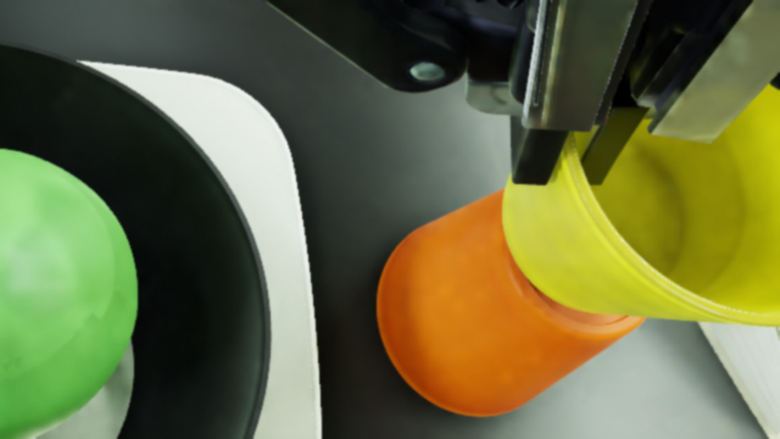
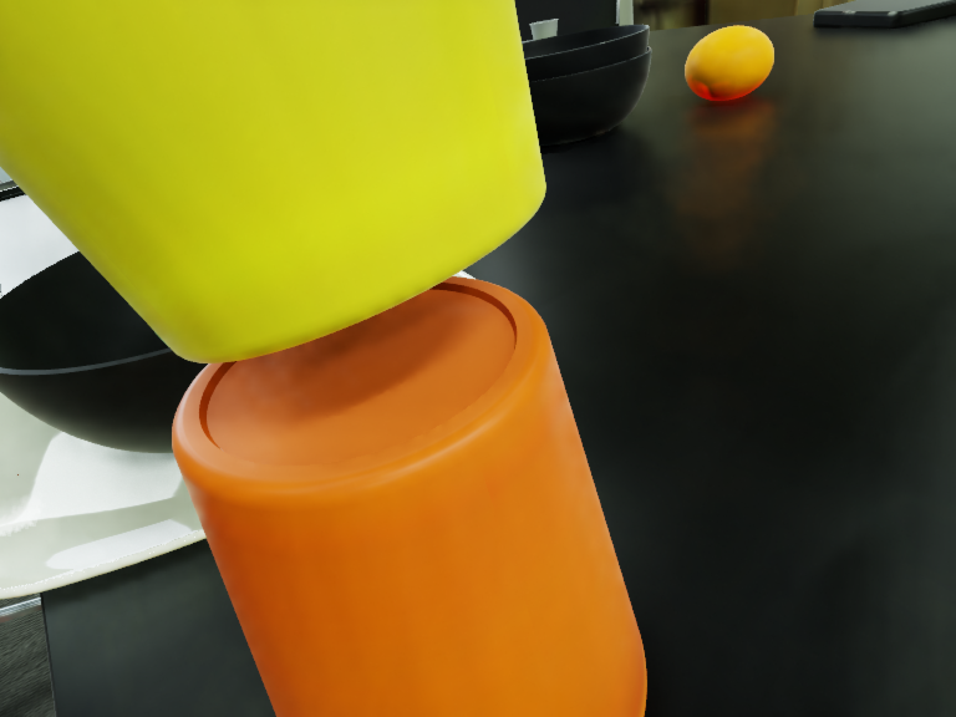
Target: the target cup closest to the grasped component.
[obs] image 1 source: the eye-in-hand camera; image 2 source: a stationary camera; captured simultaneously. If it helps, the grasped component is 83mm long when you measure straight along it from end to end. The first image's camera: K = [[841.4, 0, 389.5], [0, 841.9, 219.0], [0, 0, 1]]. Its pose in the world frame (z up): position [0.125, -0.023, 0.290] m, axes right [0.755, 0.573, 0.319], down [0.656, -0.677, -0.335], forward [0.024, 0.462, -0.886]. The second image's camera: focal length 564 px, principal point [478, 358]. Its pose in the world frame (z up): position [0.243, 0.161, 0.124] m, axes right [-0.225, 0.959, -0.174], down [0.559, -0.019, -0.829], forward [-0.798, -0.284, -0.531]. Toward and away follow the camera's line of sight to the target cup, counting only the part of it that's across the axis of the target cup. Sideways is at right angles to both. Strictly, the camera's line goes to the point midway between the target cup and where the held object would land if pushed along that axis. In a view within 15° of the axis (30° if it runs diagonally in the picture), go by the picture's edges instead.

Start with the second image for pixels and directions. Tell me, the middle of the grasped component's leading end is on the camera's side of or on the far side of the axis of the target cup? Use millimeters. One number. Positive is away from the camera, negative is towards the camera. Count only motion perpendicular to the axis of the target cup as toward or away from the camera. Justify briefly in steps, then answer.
The second image: leading end at [367, 265], target cup at [360, 353]
The first image: leading end at [593, 218], target cup at [586, 249]
Let g be the gap along the axis, d the offset away from the second image's camera, and s the offset to the right in the second image
s ≈ 4.7 mm
In the second image it looks 11.7 mm out along the axis: 0.88 g + 0.48 d - 0.02 s = 11.7
In the first image it looks 6.2 mm out along the axis: 0.6 g - 0.63 d + 0.49 s = 6.2
Solving: g = 11.0 mm, d = 4.3 mm
Final answer: 4.3

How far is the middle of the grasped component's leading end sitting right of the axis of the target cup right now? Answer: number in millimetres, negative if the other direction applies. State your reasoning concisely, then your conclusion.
Leading end at [367, 265], target cup at [360, 353]
Gap along the axis ≈ 11.1 mm
Pushed straight on, it lands at [387, 330]
Its miss has a component of 31.9 px right
Scale that way ≈ 6.74 px/mm
Offset = 31.9 / 6.74 = 4.7 mm
Final answer: 4.7

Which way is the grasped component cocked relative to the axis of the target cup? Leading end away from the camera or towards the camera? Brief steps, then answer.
If it were straight, the grasped component would be seen about 70° from end-on
It's seen about 79° from end-on
Its tail end leans 79 - 70 = 9° away from the camera, so its leading end points towards the camera
Final answer: towards
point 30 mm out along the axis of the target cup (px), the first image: [645, 214]
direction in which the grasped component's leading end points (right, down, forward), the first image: [-0.14, 0.22, 0.96]
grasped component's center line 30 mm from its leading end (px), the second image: [259, 42]
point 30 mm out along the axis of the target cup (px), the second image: [288, 141]
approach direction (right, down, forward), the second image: [0.17, 0.83, 0.53]
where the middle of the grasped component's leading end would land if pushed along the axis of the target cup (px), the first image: [573, 231]
